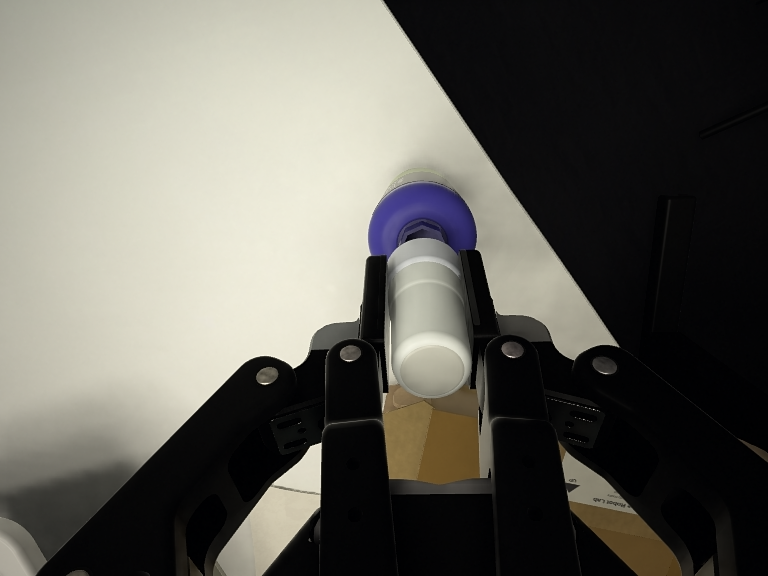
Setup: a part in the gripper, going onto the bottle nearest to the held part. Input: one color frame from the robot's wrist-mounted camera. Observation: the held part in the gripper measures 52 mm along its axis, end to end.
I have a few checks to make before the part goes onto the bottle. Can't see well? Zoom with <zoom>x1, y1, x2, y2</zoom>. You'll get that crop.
<zoom>280, 170, 490, 380</zoom>
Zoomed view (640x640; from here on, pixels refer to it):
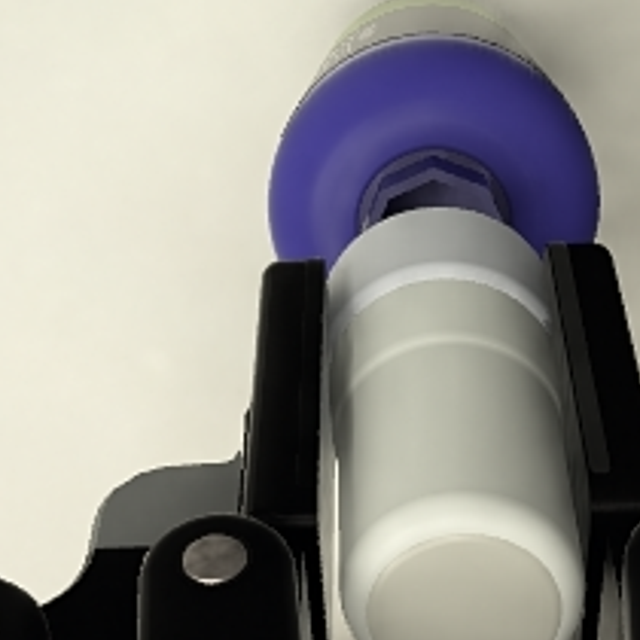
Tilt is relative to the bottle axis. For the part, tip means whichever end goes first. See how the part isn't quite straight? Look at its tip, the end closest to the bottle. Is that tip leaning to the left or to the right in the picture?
Left
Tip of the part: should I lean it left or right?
Right.
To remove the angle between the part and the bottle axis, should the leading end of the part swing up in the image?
No
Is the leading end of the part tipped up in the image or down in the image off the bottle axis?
Up
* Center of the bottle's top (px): (435, 243)
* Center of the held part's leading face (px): (437, 312)
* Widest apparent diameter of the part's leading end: 233 px
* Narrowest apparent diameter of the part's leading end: 206 px
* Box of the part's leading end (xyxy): [321, 205, 553, 412]
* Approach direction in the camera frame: [0.06, -0.29, 0.95]
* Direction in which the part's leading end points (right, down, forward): [0.03, -0.48, 0.88]
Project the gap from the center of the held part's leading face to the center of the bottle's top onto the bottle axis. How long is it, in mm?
Unclear when looking along the axis: probably 35 to 55 mm. A side view would help.
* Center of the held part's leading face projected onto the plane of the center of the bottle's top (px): (432, 237)
